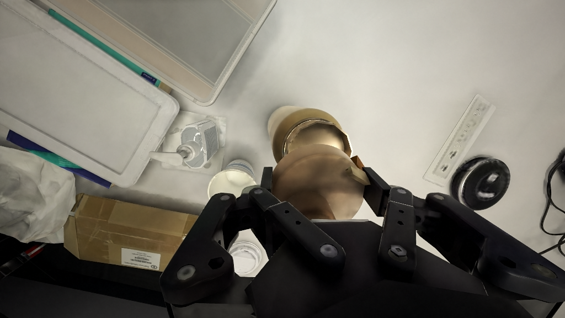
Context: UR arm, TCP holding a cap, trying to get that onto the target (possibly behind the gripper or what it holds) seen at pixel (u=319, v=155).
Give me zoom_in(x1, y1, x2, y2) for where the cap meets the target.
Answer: zoom_in(210, 70, 390, 250)
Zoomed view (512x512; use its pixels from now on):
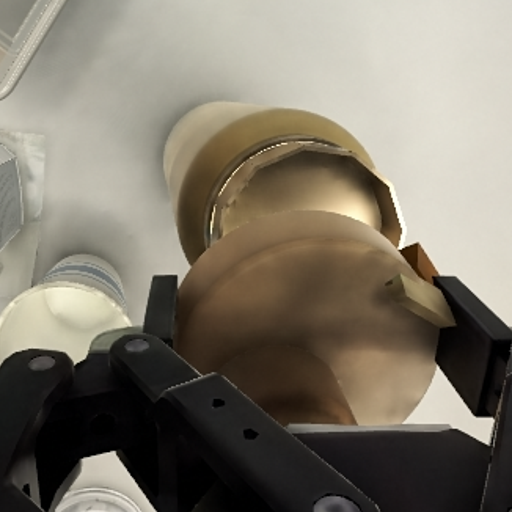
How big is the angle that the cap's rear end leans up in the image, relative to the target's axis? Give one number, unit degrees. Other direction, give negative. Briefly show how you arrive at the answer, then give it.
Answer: Leading end at (293, 326)
30 mm back along its center line: (320, 385)
If it were straight, that would be at (322, 372)
The difference has a component of 13.6 px down in the image
At about 3.54 px/mm, that's 13.6 / 3.54 = 3.8 mm
Its rear end leans asin(3.8 / 30) = 7° that way, so its leading end points up in the image
Answer: -7
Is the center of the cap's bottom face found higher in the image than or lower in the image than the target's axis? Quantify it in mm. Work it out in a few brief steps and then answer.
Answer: Leading end at (293, 326), target at (311, 244)
Gap along the axis ≈ 26.9 mm
Pushed straight on, it lands at (274, 296)
Its miss has a component of 51.3 px down in the image
Scale that way ≈ 2.76 px/mm
Offset = 51.3 / 2.76 = 18.6 mm
Answer: Lower, 18.6 mm
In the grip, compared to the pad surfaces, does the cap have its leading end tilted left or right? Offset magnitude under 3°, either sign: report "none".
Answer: Left
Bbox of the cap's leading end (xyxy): [169, 208, 414, 426]
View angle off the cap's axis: 33°
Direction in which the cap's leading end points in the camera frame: [-0.09, -0.39, 0.92]
